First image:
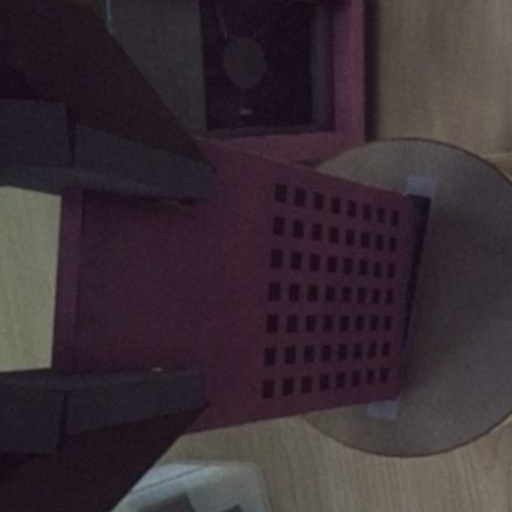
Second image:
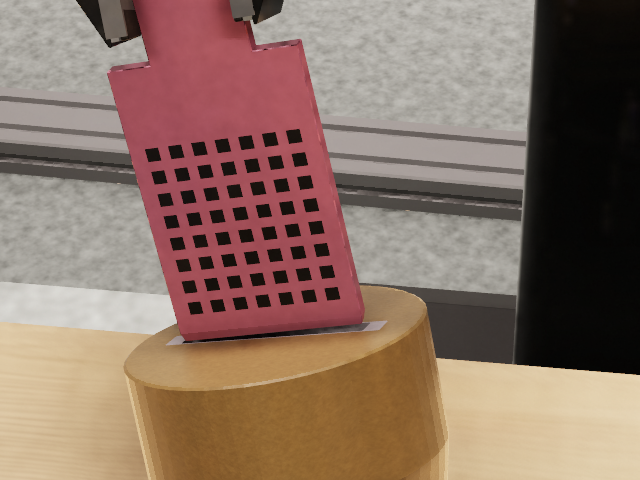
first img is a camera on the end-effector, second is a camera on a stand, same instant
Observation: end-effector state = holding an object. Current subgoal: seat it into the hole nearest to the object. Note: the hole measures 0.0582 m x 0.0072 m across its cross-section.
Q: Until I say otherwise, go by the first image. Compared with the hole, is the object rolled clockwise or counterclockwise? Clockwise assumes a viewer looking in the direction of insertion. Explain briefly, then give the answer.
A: Across its leading end, its midline runs from (394, 394) to (407, 199)
Matched to the hole, that would run from (385, 392) to (417, 200)
So it's rolled about 6° counterclockwise
Answer: counterclockwise
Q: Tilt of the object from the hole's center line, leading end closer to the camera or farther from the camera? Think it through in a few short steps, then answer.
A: If it were straight, the object would be seen about 19° from end-on
It's seen about 29° from end-on
Its back end leans 29 - 19 = 10° farther from the camera, so its leading end points closer to the camera
Answer: closer
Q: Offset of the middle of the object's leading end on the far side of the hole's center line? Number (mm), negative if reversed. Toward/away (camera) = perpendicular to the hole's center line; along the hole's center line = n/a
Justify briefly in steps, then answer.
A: The first image: leading end at (401, 297), hole at (401, 297)
The second image: leading end at (273, 330), hole at (274, 333)
Let g be the gap along the axis, d the offset away from the first image's camera, and s the offset downward in the first image
s ≈ -0.1 mm
In the first image it looks 0.1 mm out along the axis: 0.32 g + 0.95 d = 0.1
In the second image it looks 0.9 mm out along the axis: 0.96 g - 0.26 d - 0.09 s = 0.9
Solving: g = 0.9 mm, d = -0.2 mm
Answer: -0.2
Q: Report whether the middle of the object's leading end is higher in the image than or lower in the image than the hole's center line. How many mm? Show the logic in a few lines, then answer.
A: Leading end at (401, 297), hole at (401, 297)
Gap along the axis ≈ 0.8 mm
Pushed straight in, it lands at (402, 297)
Its miss has a component of 0.3 px up in the image
Scale that way ≈ 3.56 px/mm
Offset = 0.3 / 3.56 = 0.1 mm
Answer: 0.1 mm higher
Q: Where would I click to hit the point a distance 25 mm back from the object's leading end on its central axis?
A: (352, 294)
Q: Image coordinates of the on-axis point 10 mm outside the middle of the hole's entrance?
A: (389, 296)
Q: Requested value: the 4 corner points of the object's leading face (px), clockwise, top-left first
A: (400, 199), (414, 200), (401, 395), (388, 393)
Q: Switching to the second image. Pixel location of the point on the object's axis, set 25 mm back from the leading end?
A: (254, 254)
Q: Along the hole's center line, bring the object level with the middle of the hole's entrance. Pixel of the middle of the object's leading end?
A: (274, 333)
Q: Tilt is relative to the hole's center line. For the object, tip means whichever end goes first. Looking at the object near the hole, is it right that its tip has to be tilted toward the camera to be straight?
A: Yes
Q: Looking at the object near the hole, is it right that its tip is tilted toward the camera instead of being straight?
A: No
